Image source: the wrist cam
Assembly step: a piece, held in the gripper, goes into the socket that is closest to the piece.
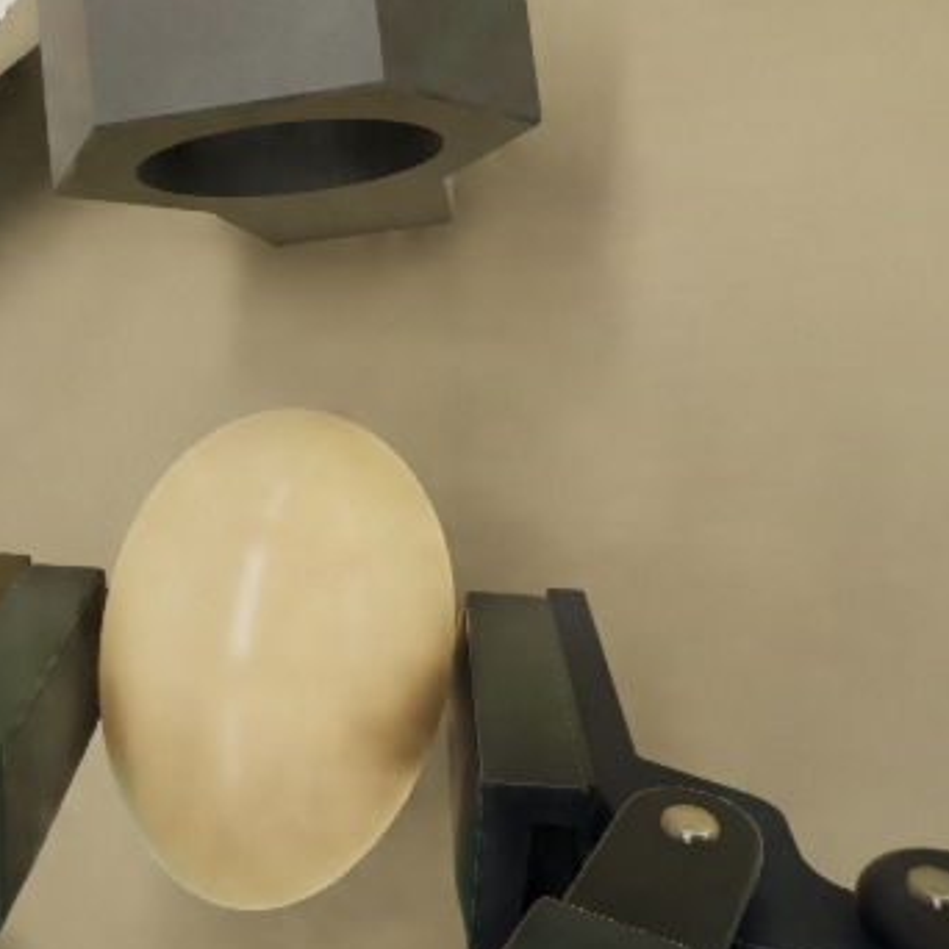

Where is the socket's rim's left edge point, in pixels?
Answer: (137, 178)

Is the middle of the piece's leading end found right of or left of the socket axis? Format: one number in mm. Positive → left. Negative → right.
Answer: 1

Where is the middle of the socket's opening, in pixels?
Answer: (291, 162)

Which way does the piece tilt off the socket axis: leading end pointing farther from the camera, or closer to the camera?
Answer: closer

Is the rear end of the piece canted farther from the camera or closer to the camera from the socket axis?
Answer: farther

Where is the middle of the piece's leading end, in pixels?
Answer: (313, 411)

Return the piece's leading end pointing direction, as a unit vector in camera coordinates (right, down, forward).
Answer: [0.15, -0.99, -0.02]

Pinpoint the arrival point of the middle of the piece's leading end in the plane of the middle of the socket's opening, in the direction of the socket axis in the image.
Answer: (284, 138)

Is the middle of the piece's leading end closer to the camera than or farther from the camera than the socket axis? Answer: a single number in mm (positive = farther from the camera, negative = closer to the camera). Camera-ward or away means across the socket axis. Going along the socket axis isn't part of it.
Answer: -13

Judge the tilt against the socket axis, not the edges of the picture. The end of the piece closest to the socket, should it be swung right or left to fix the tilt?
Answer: It should be swung left.

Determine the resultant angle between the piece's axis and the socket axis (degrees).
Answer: 17
